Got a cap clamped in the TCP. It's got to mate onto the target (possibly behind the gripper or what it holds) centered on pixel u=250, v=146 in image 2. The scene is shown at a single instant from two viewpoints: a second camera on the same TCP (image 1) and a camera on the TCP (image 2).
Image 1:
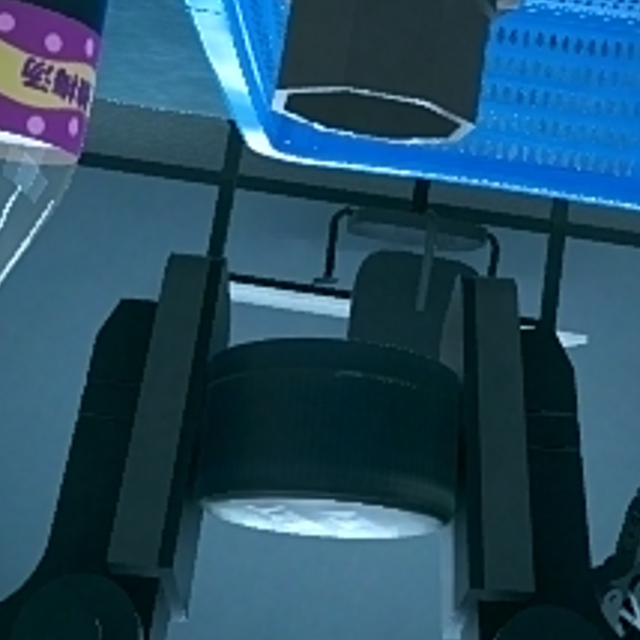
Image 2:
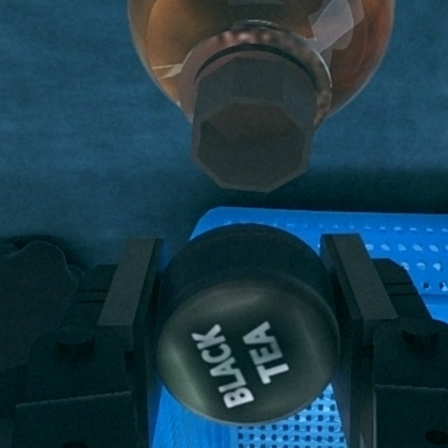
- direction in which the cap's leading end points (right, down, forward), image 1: [0.07, -0.88, 0.47]

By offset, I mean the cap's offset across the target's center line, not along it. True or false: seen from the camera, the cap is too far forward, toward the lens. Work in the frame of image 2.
False

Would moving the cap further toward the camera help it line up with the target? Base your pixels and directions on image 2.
Yes
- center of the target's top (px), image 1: (370, 117)
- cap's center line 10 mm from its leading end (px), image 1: (327, 461)
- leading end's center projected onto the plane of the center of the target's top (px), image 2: (252, 183)
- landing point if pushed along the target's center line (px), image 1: (370, 134)

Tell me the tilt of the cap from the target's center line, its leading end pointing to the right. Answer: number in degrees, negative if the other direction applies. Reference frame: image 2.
-3

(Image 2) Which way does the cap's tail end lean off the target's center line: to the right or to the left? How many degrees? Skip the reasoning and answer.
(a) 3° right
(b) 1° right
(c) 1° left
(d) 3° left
a

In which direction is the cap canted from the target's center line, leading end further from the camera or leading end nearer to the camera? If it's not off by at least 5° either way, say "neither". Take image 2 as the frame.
further

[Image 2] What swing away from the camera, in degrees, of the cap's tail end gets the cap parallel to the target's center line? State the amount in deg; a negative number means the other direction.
+16
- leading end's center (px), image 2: (245, 298)
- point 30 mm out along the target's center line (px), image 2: (242, 262)
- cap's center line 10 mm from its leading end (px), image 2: (246, 333)
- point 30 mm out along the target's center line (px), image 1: (330, 378)
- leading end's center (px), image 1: (334, 375)
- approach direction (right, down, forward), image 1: [0.15, -0.96, 0.22]
